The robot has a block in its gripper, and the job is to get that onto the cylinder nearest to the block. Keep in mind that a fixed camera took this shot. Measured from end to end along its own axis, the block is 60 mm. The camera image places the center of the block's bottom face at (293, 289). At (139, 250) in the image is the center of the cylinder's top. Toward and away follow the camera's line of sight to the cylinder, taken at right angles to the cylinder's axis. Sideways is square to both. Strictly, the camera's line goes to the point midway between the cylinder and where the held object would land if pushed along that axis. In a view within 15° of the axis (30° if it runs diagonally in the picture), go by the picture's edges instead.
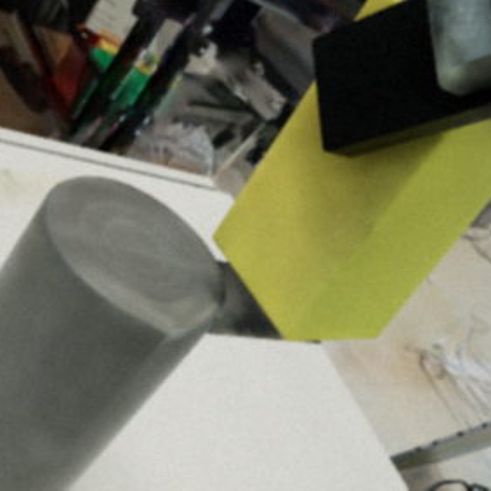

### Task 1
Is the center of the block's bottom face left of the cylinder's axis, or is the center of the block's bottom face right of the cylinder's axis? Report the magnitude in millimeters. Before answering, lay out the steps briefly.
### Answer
Leading end at (293, 289), cylinder at (139, 250)
Gap along the axis ≈ 11.4 mm
Pushed straight on, it lands at (261, 324)
Its miss has a component of 141.7 px right
Scale that way ≈ 4.76 px/mm
Offset = 141.7 / 4.76 = 29.8 mm
Answer: right, 29.8 mm
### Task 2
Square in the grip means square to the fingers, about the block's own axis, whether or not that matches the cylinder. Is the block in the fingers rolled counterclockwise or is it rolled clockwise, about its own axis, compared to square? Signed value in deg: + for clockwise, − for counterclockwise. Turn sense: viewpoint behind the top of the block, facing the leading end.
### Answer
1
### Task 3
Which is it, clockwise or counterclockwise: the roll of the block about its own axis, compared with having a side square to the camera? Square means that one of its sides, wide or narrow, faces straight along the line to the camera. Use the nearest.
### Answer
clockwise
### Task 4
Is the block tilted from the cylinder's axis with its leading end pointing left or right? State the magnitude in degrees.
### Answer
right, 5 degrees
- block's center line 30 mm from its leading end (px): (376, 176)
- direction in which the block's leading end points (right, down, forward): [-0.50, 0.78, 0.38]
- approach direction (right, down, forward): [-0.55, 0.72, 0.41]
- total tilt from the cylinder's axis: 5 degrees
